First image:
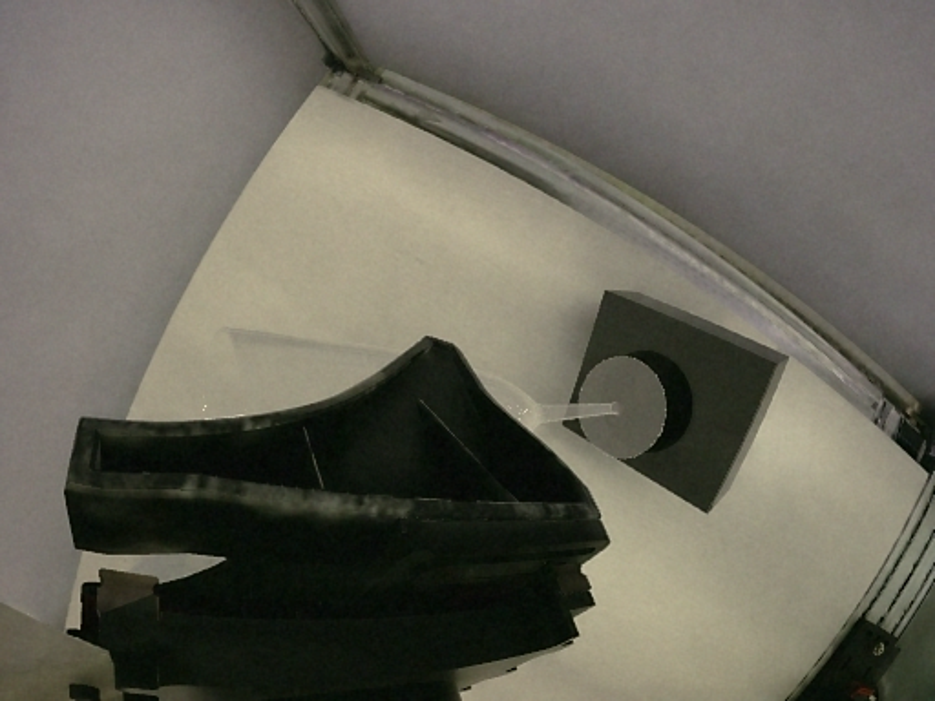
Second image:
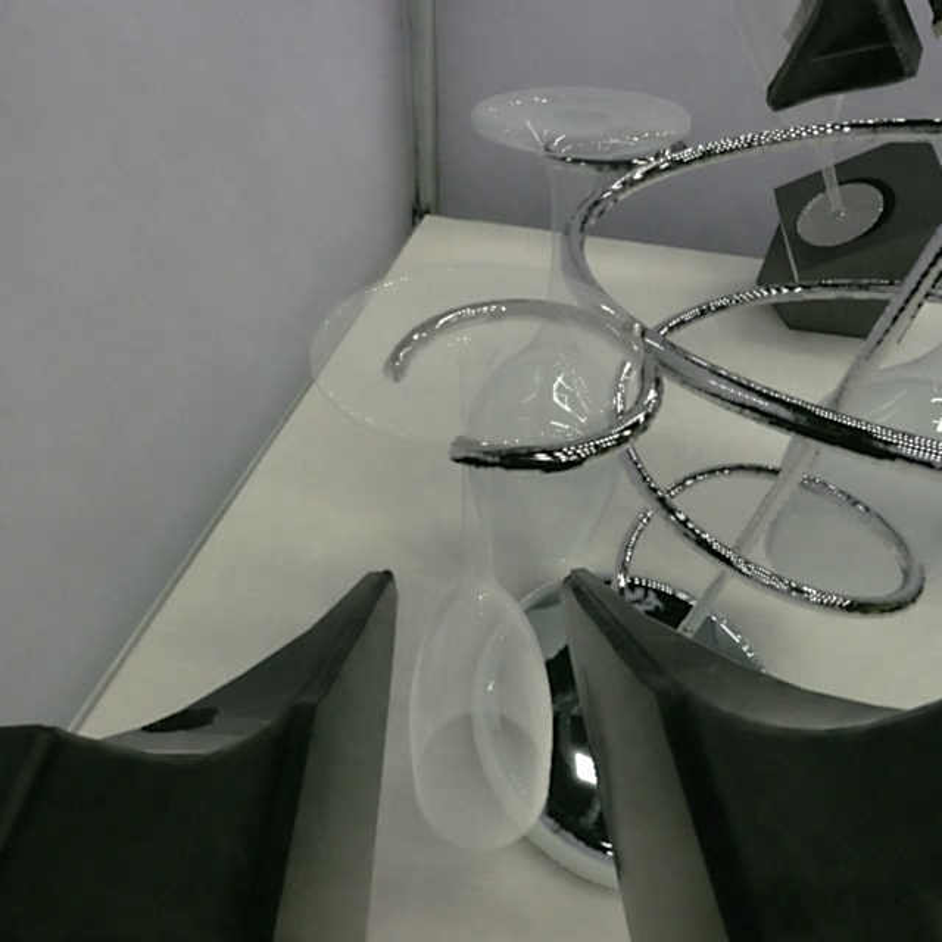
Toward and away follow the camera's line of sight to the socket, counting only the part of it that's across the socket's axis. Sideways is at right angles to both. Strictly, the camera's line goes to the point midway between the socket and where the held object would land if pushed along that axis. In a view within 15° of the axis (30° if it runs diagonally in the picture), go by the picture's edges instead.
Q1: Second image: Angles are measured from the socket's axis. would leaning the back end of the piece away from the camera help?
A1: no
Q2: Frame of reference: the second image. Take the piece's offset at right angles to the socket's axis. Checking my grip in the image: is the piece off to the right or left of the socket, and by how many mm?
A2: Left, 8 mm
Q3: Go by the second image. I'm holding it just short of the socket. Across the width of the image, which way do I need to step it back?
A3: To the right.
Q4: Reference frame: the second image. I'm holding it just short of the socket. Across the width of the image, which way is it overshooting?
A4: To the left.
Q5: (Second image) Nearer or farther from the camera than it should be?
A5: nearer
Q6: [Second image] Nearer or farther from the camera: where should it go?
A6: farther
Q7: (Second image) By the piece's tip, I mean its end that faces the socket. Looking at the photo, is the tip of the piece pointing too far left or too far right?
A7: It's pointing too far right.
